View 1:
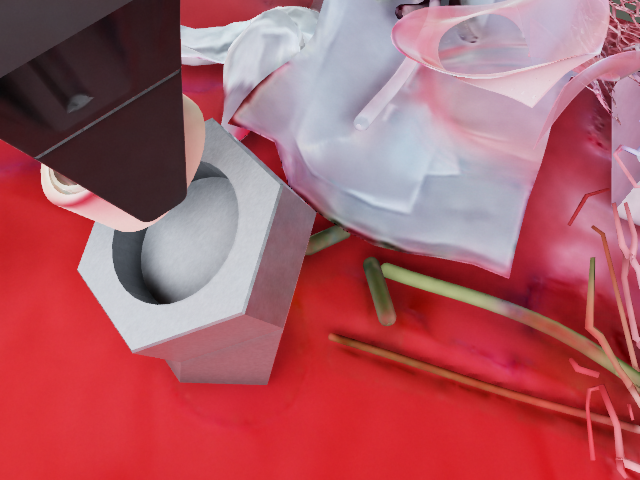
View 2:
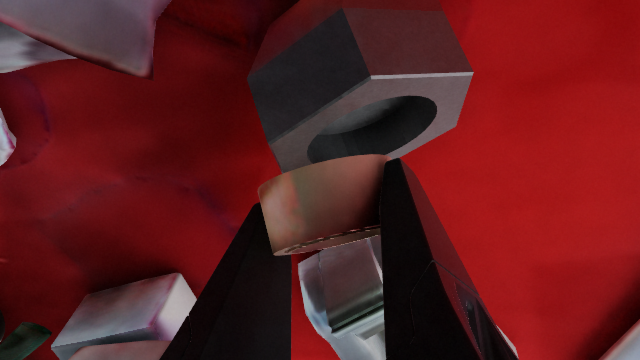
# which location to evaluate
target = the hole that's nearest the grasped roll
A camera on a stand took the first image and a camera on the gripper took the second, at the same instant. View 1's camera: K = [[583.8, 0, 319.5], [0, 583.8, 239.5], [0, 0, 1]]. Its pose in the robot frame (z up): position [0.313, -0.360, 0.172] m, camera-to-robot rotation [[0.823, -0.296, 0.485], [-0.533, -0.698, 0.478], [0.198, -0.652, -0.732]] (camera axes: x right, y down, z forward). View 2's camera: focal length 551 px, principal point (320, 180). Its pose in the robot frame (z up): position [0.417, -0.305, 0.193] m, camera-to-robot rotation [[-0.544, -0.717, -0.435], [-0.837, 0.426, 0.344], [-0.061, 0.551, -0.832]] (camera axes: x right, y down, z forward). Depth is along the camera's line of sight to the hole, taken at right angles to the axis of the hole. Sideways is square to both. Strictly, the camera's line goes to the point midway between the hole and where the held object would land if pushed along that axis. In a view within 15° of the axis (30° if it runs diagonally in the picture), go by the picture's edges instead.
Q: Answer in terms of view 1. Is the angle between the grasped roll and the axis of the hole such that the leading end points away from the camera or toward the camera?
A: toward

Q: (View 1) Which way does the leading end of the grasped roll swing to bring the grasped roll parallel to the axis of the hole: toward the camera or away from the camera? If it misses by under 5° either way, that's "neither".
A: away

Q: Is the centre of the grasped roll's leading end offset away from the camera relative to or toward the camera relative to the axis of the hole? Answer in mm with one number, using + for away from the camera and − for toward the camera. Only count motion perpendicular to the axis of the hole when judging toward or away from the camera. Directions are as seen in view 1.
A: 10.7

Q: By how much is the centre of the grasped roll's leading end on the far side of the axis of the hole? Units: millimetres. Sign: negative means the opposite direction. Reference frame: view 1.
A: 10.7
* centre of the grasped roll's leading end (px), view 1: (152, 163)
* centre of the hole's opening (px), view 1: (172, 229)
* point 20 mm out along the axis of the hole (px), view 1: (115, 201)
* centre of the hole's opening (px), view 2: (372, 134)
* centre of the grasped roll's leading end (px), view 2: (324, 174)
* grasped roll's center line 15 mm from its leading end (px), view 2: (339, 228)
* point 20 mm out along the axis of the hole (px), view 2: (399, 201)
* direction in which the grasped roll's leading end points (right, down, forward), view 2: [-0.25, -0.94, 0.21]
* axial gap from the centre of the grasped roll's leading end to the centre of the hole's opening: 6.5 mm
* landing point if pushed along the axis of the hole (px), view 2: (316, 152)
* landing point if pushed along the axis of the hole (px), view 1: (168, 173)
